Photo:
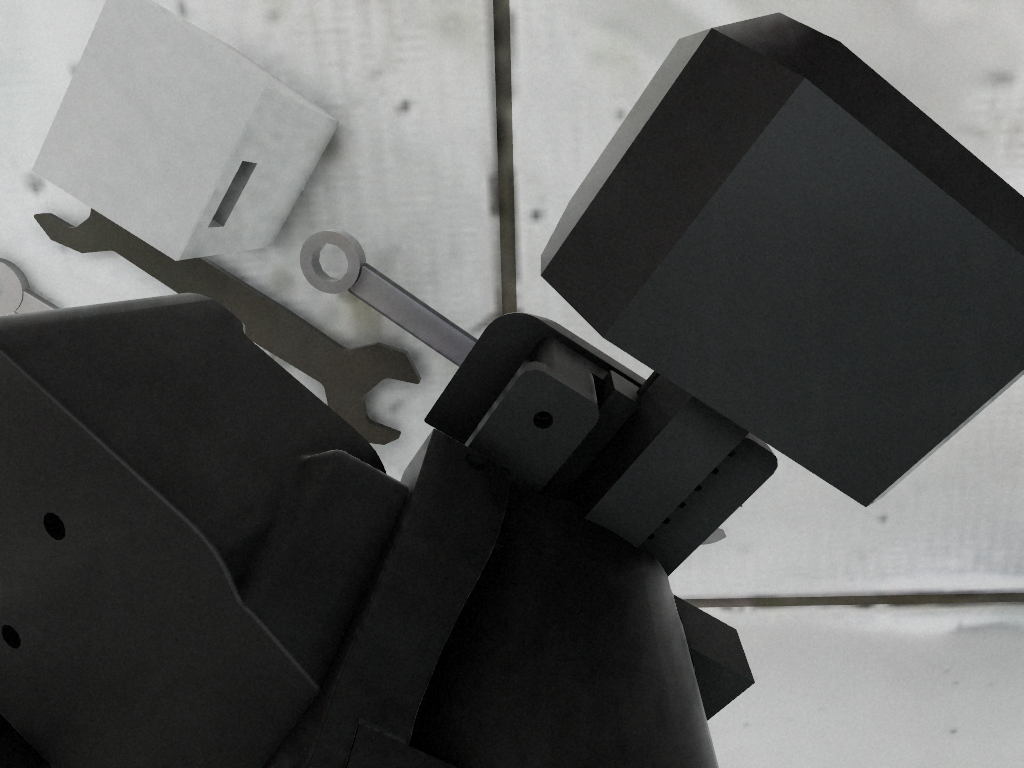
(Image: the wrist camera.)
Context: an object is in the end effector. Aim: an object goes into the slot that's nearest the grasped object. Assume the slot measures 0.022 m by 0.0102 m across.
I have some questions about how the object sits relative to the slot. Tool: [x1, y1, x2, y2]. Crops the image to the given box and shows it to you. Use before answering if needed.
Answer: [160, 0, 610, 450]
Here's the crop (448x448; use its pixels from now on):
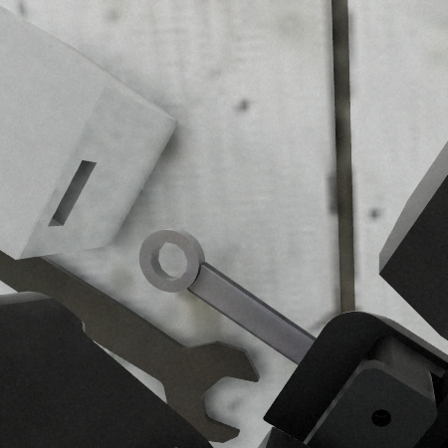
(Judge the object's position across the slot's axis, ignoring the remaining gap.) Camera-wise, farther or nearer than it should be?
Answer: Nearer
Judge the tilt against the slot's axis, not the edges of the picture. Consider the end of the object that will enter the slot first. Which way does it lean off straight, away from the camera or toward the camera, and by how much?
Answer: Away from the camera, 3°
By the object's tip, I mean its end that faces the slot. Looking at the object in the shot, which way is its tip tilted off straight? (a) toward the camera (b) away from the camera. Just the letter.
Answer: b
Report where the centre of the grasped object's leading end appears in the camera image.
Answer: [146, 242]
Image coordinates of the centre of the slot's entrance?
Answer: [72, 194]
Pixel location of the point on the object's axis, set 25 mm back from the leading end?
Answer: [220, 291]
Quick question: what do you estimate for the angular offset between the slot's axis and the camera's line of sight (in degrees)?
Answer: 70
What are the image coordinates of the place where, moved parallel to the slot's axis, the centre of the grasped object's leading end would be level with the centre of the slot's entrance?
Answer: [64, 188]
